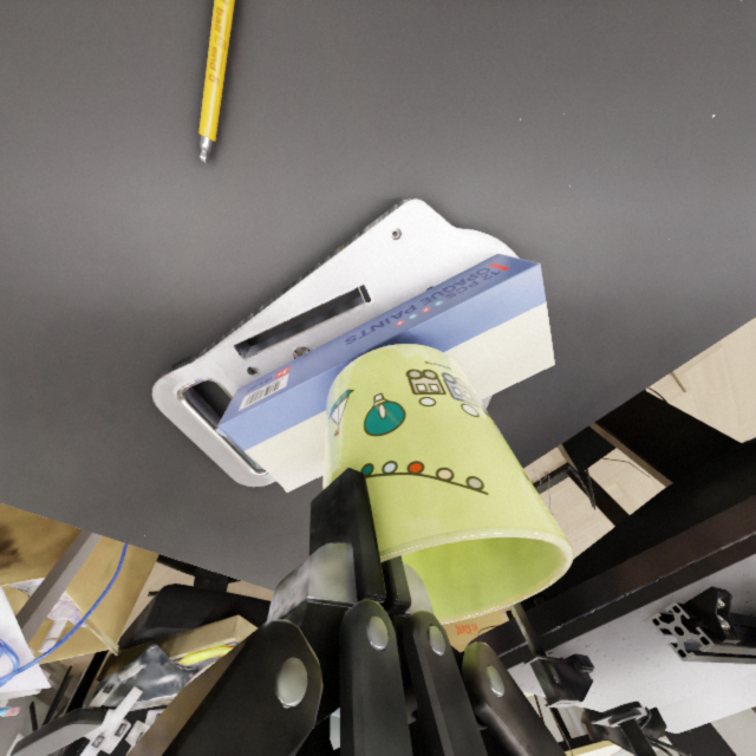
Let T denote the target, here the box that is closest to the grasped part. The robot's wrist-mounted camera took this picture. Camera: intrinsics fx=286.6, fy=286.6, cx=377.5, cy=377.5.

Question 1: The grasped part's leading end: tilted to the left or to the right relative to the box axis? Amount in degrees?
Right, 5 deg
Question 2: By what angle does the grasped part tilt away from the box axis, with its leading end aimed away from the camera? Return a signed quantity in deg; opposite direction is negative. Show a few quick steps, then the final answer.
Leading end at [397, 402]
50 mm back along its center line: [416, 475]
If it were straight, that would be at [421, 464]
The difference has a component of 8.7 px further from the camera
At about 1.48 px/mm, that's 8.7 / 1.48 = 5.9 mm
Its back end leans asin(5.9 / 50) = 7° that way, so its leading end points nearer to the camera
=> -7
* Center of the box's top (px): [393, 394]
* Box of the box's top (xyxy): [213, 259, 556, 494]
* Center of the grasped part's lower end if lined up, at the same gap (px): [396, 403]
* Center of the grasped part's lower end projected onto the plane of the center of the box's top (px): [394, 394]
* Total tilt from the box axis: 8 deg
